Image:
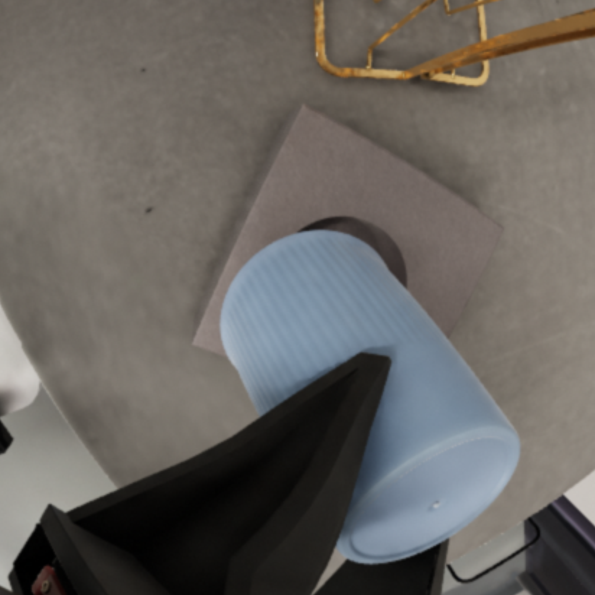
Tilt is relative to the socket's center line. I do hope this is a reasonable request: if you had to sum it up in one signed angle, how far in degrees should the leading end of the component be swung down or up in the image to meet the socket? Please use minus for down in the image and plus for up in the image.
-7°
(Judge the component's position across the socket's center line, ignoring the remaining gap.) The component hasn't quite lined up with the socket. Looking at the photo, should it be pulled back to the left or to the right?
It should be pulled back to the right.
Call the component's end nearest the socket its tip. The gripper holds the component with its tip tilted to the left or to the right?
The tip is tilted to the left.
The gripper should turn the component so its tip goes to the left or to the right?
So the tip goes to the right.
